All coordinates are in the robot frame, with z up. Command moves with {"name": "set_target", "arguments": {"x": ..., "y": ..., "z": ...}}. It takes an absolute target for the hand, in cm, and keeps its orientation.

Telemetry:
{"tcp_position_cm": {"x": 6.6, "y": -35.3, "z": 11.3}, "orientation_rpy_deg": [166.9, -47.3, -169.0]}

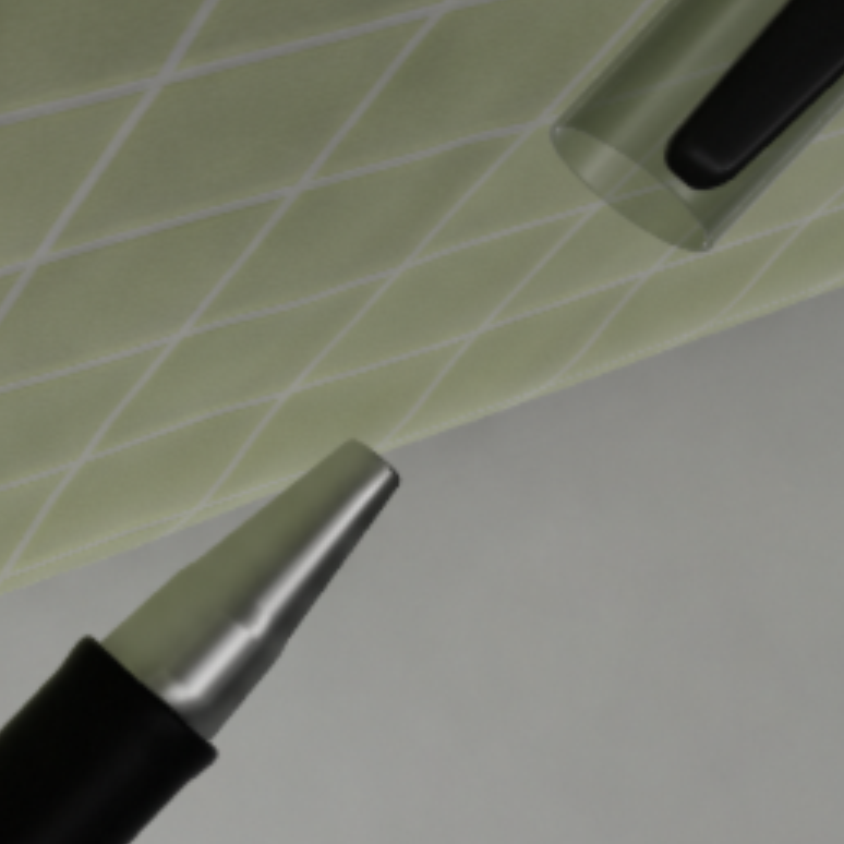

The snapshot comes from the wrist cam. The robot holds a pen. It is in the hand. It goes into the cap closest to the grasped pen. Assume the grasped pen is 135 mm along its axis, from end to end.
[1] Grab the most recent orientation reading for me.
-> [166.9, -47.3, -169.0]

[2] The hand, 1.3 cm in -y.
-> {"name": "set_target", "arguments": {"x": 6.6, "y": -36.6, "z": 11.3}}
